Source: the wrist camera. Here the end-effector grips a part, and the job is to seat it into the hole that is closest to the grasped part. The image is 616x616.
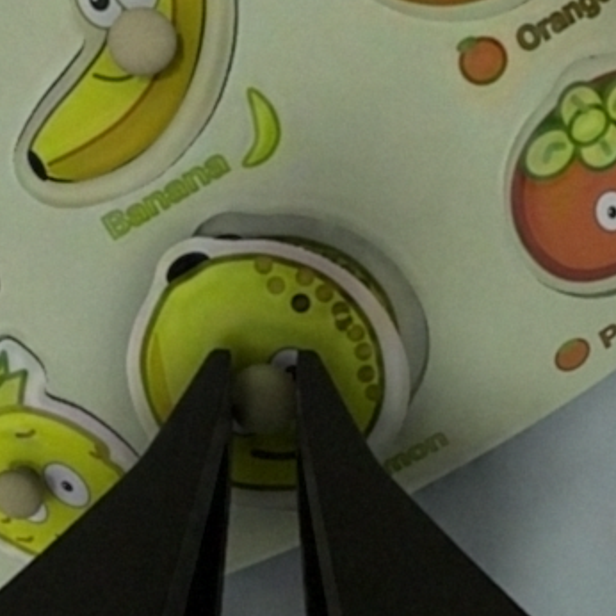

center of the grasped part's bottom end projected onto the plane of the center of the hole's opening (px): (269, 361)
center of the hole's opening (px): (295, 346)
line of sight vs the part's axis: 15°
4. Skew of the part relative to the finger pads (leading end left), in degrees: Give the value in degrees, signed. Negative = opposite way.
0
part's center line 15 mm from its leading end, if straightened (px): (261, 417)
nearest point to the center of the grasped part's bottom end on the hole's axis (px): (294, 363)
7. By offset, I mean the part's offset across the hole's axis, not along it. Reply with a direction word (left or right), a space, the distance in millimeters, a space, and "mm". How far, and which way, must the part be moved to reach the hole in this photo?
right 5 mm
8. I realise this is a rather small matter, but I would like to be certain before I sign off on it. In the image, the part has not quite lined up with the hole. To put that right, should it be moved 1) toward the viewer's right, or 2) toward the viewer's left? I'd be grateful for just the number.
1
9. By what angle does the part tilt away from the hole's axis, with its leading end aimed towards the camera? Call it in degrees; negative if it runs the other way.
-10
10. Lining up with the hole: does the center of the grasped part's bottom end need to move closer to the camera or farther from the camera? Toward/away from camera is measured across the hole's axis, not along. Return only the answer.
closer
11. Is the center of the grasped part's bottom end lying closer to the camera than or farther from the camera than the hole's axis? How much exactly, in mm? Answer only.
farther, 4 mm
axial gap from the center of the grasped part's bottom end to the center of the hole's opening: 8 mm
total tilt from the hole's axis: 10°
